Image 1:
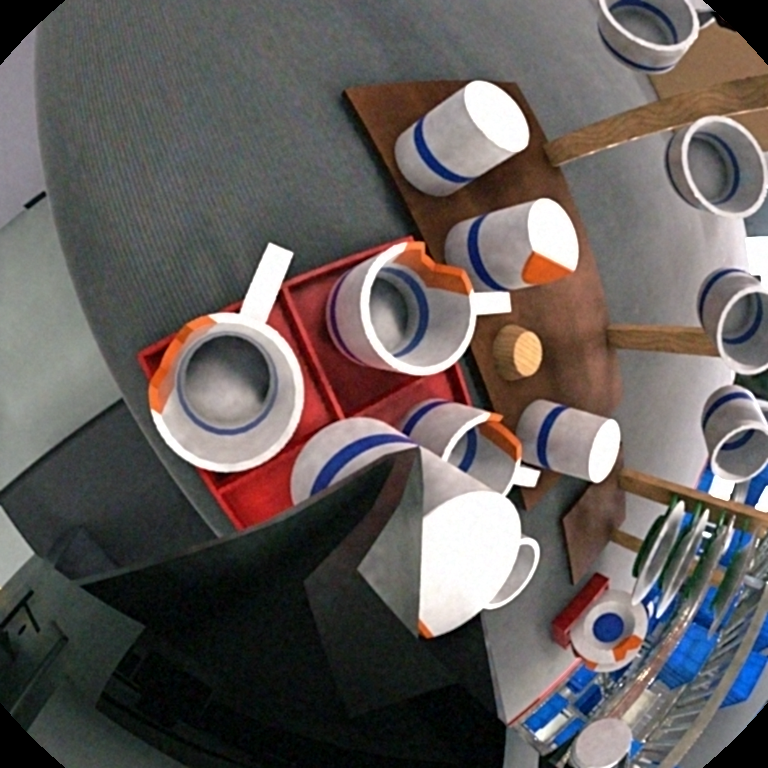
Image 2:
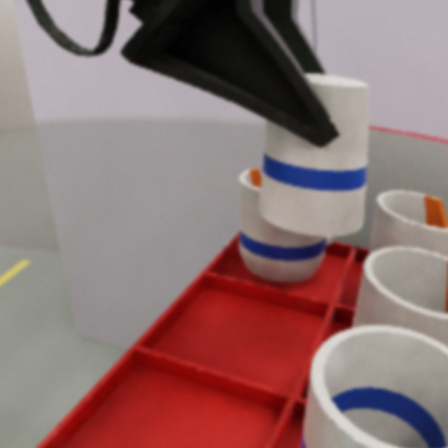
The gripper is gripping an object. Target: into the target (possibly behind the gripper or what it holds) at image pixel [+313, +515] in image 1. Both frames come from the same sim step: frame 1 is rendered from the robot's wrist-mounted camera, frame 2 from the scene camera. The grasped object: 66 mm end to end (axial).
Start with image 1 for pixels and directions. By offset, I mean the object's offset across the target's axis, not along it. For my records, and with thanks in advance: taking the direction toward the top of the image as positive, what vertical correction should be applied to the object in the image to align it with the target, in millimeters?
-40 mm
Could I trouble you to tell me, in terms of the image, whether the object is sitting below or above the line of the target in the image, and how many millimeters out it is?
Above, 40 mm
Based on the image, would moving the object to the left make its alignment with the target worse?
No
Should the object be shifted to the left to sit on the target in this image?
Yes
